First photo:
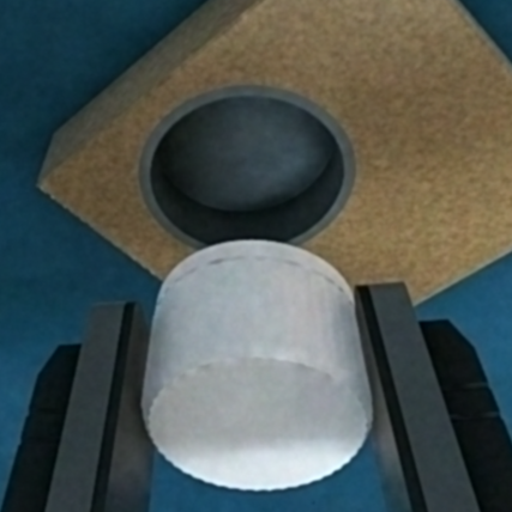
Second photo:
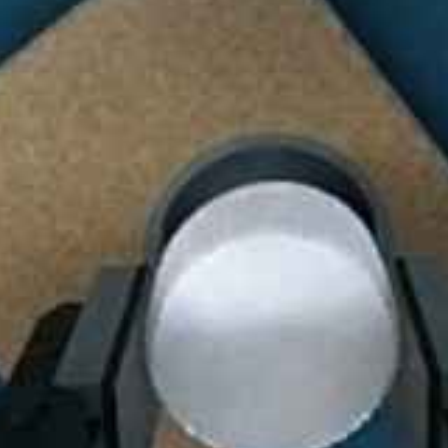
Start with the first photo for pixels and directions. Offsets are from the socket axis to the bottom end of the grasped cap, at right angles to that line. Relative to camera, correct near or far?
Near
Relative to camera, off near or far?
Far
